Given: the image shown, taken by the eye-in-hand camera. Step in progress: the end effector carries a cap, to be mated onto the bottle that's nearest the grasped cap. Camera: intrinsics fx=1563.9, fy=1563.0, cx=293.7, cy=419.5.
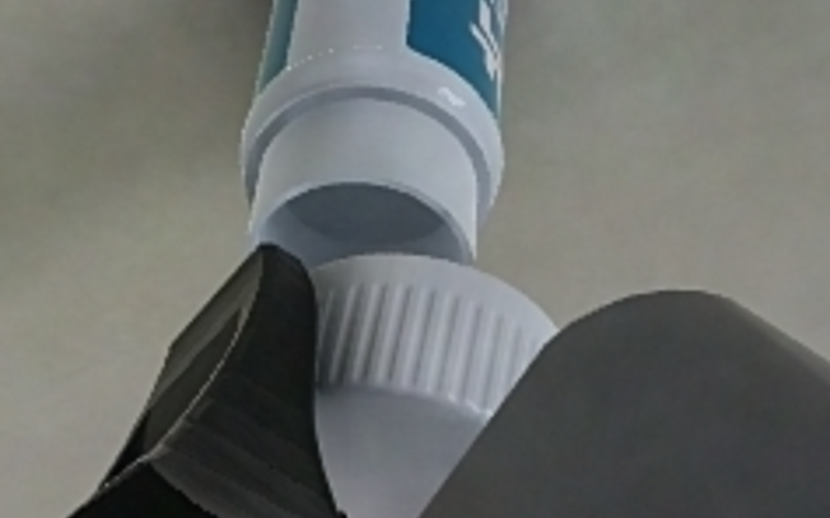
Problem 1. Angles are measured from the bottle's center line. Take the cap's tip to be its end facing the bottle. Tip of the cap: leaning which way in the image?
Right
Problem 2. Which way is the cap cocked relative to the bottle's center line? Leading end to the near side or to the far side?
Near side
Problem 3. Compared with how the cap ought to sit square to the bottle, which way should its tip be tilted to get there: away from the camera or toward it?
Away from the camera
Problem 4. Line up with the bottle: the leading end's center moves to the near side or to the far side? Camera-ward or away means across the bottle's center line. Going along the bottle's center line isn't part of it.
Far side
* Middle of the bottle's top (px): [358, 267]
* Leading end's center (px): [417, 348]
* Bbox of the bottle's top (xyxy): [243, 175, 473, 350]
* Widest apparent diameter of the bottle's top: 232 px
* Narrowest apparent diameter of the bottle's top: 174 px
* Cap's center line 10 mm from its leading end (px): [403, 417]
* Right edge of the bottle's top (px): [474, 277]
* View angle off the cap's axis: 55°
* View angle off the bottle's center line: 41°
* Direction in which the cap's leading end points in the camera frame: [0.20, -0.82, 0.53]
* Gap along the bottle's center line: 24 mm
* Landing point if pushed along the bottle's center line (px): [427, 221]
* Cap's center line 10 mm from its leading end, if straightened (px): [413, 409]
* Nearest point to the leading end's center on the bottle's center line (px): [343, 393]
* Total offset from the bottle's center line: 12 mm
